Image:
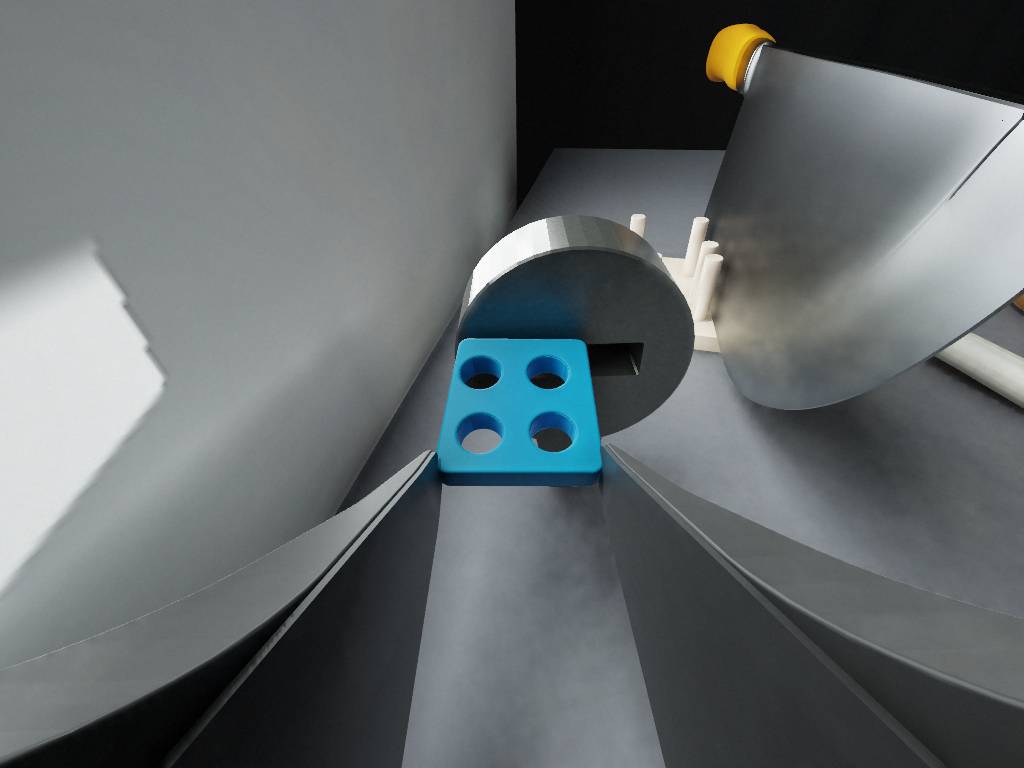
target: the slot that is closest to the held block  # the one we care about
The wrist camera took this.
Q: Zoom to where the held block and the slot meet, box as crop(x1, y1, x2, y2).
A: crop(350, 210, 750, 610)
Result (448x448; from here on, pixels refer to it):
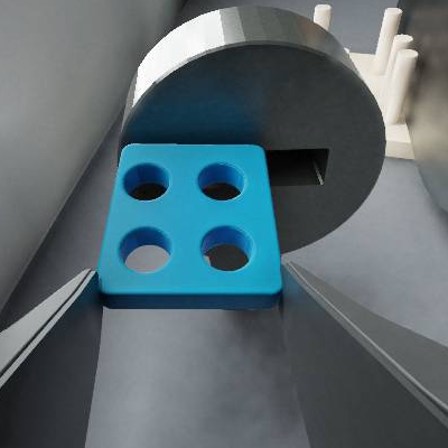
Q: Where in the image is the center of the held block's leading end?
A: (192, 152)
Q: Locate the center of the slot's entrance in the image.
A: (249, 169)
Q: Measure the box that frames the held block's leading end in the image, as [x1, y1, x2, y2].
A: [124, 141, 260, 163]
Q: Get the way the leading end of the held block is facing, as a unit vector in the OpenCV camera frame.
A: [0.02, -0.81, 0.59]
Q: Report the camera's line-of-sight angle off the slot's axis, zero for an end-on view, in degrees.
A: 37°
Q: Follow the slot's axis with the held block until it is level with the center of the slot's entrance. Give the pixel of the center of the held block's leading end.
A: (191, 147)
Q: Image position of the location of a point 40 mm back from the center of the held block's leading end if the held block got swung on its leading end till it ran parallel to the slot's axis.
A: (194, 257)
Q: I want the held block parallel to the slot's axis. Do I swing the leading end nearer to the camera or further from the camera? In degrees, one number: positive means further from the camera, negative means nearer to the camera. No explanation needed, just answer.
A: +14
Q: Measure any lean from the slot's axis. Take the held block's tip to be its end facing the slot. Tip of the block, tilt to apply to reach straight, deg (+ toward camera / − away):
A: -14°
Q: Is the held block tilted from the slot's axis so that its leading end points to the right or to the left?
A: right
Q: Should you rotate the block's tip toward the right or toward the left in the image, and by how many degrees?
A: Toward the left, 3°
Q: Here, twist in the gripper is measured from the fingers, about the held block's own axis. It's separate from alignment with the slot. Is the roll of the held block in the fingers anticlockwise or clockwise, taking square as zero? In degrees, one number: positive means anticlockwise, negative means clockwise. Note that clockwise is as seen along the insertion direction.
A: 0
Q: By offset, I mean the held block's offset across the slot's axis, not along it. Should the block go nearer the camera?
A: No
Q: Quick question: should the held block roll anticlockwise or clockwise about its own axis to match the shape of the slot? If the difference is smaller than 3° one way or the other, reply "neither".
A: neither
